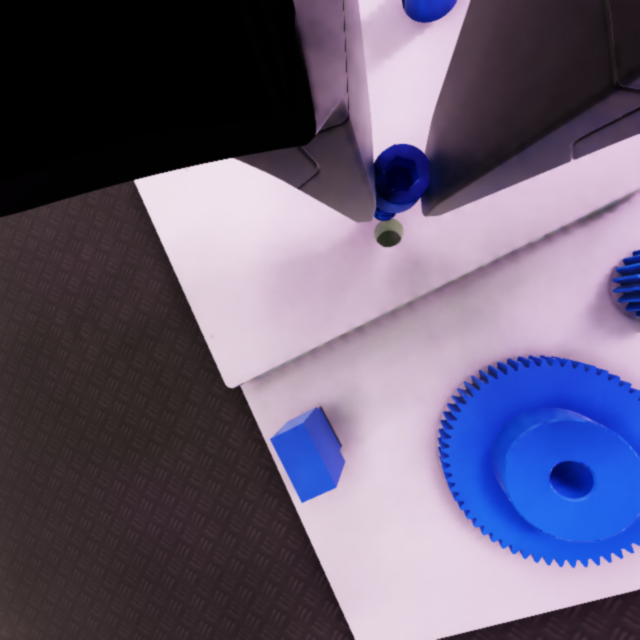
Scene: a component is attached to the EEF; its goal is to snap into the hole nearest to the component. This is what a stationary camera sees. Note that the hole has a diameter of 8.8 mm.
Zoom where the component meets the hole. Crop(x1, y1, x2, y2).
crop(290, 130, 440, 280)
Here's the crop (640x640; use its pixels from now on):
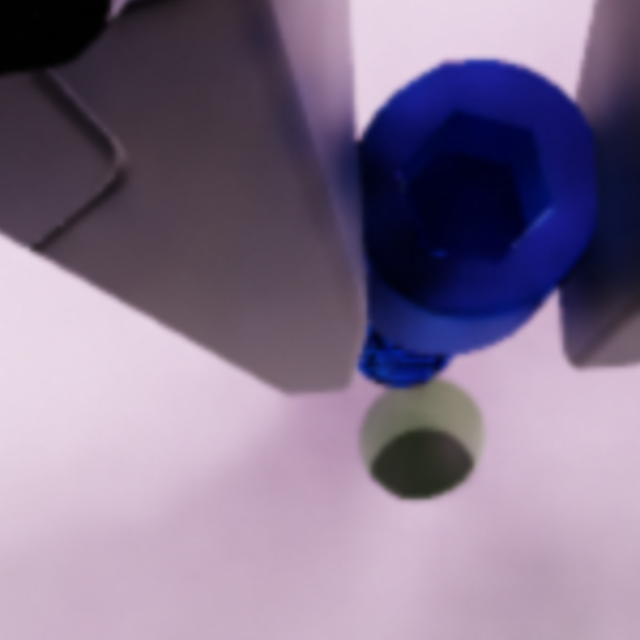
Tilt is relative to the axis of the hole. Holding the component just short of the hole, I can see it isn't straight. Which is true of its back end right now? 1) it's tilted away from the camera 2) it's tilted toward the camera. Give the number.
2
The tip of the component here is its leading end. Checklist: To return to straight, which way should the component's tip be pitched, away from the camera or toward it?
The tip should be pitched 5° toward the camera.
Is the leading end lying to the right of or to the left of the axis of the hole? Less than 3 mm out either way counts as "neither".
neither
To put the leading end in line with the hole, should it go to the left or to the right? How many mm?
right, 1 mm
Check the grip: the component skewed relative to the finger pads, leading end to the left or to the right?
left
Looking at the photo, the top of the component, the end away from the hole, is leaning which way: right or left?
right
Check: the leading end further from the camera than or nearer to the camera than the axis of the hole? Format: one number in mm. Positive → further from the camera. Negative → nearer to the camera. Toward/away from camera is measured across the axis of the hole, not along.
+7
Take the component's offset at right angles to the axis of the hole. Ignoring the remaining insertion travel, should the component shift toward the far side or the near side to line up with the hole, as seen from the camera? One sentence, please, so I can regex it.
It should shift toward the near side.
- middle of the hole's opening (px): (421, 438)
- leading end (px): (401, 331)
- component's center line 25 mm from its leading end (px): (470, 204)
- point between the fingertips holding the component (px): (471, 280)
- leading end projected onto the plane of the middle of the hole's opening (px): (402, 349)
